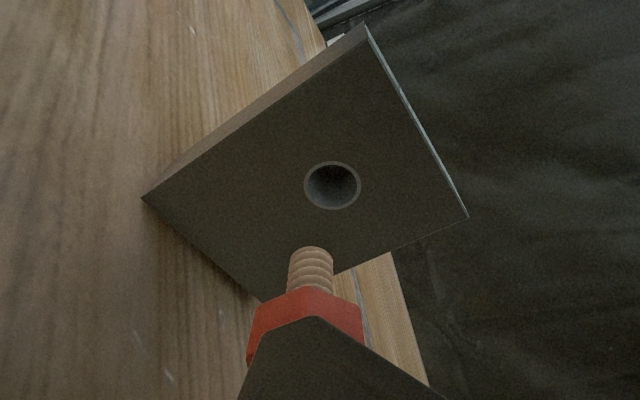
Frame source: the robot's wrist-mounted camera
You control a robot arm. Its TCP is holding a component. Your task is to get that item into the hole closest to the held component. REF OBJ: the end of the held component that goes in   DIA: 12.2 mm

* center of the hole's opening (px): (332, 186)
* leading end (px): (311, 260)
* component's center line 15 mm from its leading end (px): (309, 302)
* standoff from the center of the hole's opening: 33.2 mm
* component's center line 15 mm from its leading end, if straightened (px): (306, 304)
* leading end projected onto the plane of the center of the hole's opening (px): (318, 194)
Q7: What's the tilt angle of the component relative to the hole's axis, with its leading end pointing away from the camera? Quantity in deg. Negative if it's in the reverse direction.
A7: 3
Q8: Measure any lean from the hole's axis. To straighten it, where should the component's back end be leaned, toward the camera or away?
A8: It should be leaned away from the camera.
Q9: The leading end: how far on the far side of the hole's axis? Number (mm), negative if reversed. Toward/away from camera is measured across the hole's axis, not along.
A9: 4.1
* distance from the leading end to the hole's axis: 6.1 mm
